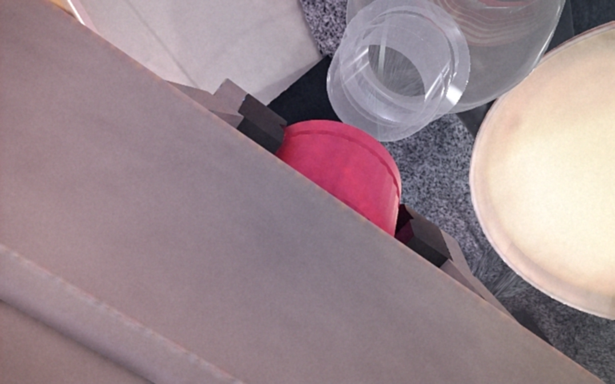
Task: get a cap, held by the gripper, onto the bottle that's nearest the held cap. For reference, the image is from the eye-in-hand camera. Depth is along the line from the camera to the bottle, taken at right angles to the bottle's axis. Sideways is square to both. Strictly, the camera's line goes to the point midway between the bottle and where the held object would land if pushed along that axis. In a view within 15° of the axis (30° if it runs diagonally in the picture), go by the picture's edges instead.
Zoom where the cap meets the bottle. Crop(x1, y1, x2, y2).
crop(160, 0, 530, 370)
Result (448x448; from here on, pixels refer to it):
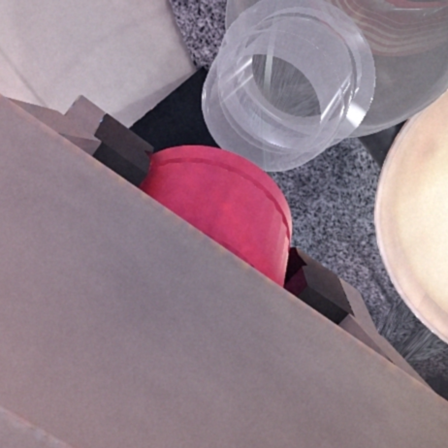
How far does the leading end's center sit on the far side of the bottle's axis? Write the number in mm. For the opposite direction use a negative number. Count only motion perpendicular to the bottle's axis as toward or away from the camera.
12.6
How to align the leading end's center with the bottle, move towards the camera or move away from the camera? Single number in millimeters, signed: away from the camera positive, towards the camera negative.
-12.6
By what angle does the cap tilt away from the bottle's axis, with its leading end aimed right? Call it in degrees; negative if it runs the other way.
-13
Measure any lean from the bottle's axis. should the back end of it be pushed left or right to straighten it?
left
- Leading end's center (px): [202, 222]
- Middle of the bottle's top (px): [263, 111]
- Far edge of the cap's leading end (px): [160, 274]
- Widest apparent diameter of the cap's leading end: 178 px
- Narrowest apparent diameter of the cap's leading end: 140 px
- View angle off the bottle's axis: 30°
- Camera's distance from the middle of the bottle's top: 12.8 cm
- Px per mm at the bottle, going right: 5.4
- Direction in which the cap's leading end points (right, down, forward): [0.20, -0.60, 0.77]
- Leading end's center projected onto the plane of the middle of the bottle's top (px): [244, 169]
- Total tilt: 14°
